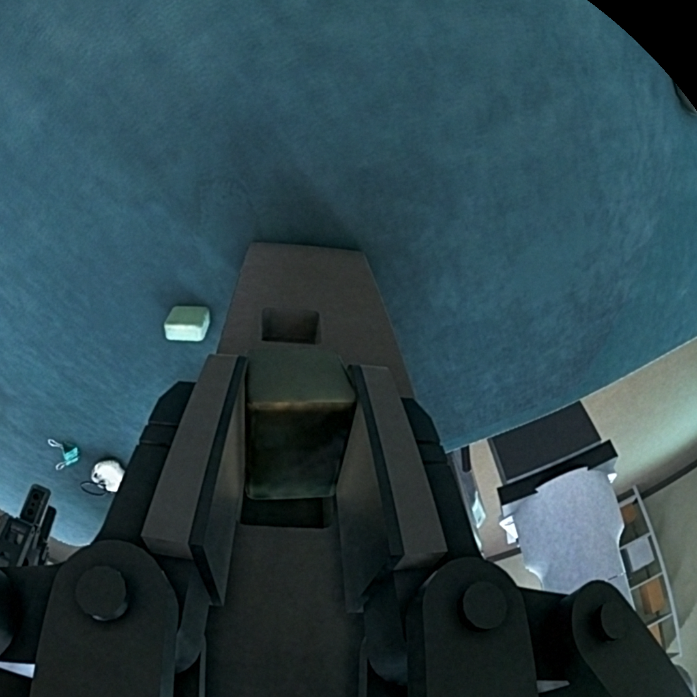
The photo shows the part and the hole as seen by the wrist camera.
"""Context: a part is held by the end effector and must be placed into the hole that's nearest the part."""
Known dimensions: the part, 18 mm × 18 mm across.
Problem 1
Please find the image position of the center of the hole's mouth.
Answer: x=285, y=484

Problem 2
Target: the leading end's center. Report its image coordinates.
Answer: x=287, y=466

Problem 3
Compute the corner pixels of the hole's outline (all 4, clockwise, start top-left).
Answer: x=243, y=443, x=329, y=448, x=334, y=528, x=234, y=524

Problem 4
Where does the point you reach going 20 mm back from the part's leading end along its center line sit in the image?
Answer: x=296, y=386

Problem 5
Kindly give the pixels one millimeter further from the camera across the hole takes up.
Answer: 3.8

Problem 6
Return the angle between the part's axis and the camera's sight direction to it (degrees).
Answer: 43.2 degrees

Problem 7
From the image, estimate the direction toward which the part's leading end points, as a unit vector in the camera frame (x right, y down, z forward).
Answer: [-0.08, 0.80, 0.59]

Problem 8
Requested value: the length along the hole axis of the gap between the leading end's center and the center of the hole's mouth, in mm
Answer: 8 mm

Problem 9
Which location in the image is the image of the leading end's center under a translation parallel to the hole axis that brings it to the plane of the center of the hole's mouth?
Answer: x=285, y=483

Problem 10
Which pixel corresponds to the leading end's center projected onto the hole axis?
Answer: x=288, y=466

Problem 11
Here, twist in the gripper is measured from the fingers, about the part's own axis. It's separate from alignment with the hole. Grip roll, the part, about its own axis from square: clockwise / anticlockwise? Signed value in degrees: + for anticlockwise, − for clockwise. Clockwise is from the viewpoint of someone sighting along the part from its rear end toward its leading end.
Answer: 7.7

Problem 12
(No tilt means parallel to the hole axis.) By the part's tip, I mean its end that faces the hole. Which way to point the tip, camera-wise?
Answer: Away from the camera.

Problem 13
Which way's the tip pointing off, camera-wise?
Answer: Toward the camera.

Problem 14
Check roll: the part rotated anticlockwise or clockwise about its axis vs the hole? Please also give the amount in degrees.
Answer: anticlockwise, 6.8 degrees

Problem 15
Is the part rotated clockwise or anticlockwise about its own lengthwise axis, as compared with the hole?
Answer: anticlockwise

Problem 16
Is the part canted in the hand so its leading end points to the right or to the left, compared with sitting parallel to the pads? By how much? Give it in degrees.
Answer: left, 0.5 degrees

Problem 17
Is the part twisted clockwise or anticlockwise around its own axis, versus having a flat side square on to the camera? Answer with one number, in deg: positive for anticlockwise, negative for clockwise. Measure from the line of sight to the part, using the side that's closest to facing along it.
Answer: 11.1

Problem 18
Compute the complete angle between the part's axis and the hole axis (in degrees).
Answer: 11.2 degrees
